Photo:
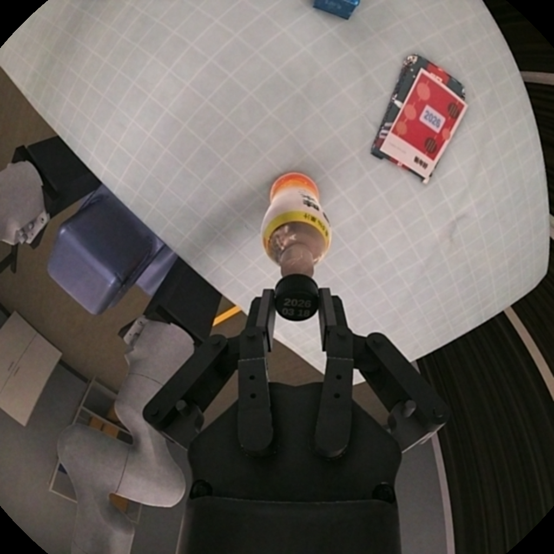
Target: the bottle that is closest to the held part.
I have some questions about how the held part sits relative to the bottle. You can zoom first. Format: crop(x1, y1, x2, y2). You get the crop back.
crop(260, 250, 360, 350)
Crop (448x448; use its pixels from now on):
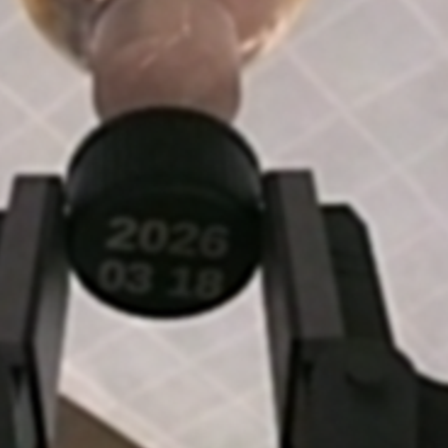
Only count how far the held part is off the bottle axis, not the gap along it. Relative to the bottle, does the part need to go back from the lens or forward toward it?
Forward toward the lens, 3 mm.
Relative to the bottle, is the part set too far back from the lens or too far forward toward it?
Too far back from the lens, 3 mm.
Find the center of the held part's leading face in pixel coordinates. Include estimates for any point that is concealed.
(164, 183)
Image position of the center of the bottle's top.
(166, 97)
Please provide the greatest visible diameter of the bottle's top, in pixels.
150 px
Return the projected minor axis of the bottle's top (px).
120 px
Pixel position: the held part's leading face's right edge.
(262, 182)
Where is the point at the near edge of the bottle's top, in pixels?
(165, 33)
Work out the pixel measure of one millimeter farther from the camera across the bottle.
4.9
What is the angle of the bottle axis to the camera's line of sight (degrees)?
36°
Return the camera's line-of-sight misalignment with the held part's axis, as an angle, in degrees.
40°
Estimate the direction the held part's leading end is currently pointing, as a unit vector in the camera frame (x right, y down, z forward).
[0.06, -0.60, 0.80]
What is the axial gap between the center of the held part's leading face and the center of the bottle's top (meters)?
0.018 m
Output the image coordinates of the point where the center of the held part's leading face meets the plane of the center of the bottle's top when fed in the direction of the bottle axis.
(163, 112)
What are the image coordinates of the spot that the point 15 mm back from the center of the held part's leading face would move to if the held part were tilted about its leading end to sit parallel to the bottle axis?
(164, 251)
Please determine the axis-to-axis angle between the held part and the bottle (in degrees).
1°
